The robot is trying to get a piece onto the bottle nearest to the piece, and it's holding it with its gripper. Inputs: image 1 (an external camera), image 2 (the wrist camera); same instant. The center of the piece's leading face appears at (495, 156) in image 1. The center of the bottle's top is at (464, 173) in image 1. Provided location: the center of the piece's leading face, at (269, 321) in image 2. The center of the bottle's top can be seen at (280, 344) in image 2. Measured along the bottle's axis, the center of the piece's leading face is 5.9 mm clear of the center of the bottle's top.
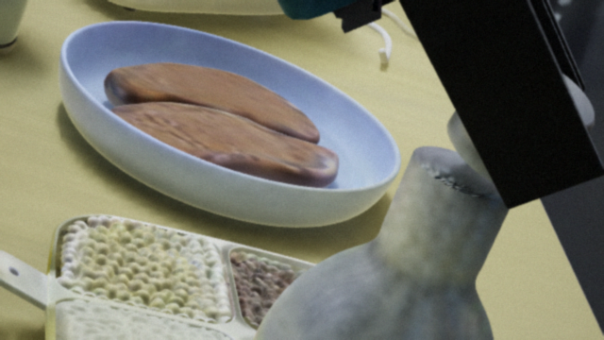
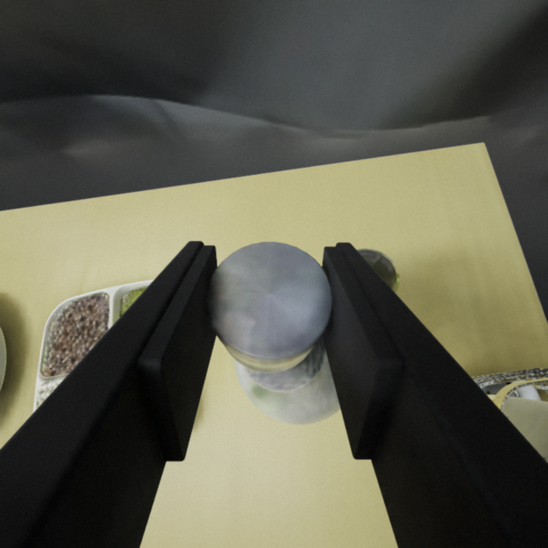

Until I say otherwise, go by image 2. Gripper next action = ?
Tilt the piece's back end 10° left and 7° down in the image, pivoting on its leading end. Shift the piece 2.6 mm right and 6.2 mm down in the image. Then guide it straight on.
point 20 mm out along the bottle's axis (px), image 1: (496, 101)
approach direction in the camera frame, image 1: [-0.34, 0.86, 0.38]
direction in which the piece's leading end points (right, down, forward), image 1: [-0.45, 0.73, 0.52]
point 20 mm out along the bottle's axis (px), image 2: (269, 338)
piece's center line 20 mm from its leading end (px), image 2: (270, 297)
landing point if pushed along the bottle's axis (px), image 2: (272, 324)
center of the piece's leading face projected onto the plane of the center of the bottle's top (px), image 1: (486, 177)
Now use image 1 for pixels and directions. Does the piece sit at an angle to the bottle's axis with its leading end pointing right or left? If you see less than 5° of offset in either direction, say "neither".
left
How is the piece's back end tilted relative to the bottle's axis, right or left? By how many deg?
right, 10°
